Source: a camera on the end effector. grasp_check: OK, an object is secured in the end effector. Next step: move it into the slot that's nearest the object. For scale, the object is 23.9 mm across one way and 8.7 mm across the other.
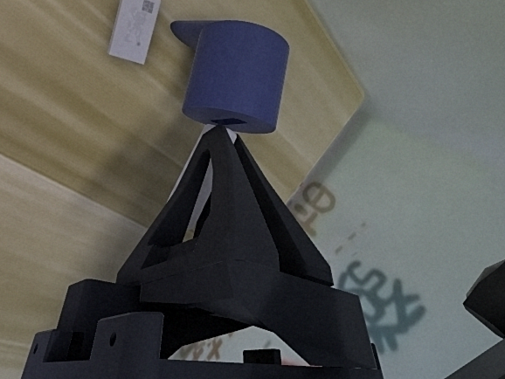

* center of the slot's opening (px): (228, 121)
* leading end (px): (221, 128)
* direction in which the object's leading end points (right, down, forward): [0.43, -0.89, 0.15]
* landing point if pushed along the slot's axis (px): (223, 119)
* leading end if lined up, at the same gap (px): (226, 130)

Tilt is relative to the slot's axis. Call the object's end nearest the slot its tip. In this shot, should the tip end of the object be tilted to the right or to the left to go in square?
It should be tilted to the left.

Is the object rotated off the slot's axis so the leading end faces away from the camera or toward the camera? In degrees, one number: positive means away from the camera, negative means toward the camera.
-2

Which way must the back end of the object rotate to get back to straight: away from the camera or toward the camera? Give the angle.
Toward the camera, 2°

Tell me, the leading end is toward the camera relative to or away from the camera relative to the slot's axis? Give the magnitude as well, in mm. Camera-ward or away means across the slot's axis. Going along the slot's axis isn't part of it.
Can't tell exactly from this view: probably between 10 mm toward and 1 mm away. A closer look or another angle would help.

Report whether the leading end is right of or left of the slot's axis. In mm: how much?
3 mm left

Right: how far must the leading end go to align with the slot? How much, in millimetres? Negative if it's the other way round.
3

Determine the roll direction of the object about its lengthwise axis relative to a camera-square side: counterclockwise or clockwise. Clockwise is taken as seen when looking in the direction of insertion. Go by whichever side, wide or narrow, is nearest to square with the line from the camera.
clockwise
